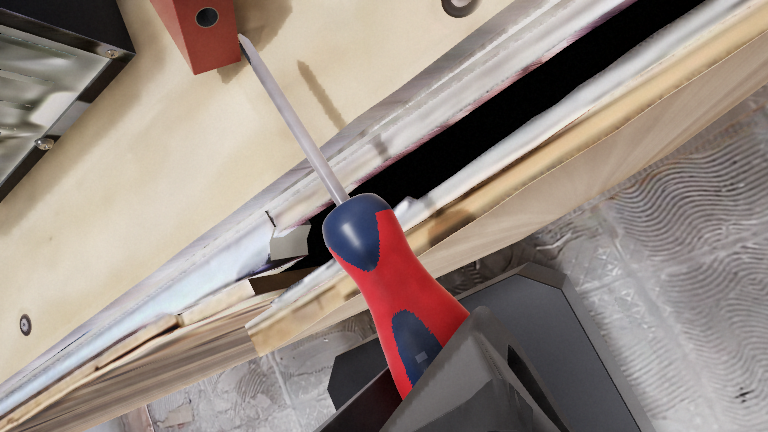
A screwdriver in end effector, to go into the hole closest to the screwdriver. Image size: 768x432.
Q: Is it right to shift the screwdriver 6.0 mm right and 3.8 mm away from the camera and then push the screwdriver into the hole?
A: Not yet. That move goes the wrong way. Shift the screwdriver 6.0 mm left and 3.8 mm away from the camera. Then slide it straight in.
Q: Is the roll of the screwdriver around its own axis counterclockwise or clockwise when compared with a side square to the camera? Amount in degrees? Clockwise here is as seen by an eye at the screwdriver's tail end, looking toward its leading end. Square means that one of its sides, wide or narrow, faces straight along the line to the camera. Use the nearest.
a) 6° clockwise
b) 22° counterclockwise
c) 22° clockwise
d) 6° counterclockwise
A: c
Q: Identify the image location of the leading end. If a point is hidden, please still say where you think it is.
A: (238, 34)
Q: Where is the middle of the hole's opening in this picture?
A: (207, 17)
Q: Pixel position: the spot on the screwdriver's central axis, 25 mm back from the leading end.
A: (272, 89)
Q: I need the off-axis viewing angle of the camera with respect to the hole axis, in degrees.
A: 44°
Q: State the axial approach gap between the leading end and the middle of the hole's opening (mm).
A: 16.6 mm
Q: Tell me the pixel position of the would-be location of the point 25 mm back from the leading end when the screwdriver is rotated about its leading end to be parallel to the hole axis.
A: (273, 88)
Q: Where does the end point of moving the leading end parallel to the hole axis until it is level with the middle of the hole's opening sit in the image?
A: (217, 1)
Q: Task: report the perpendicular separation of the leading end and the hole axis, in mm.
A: 7.1 mm
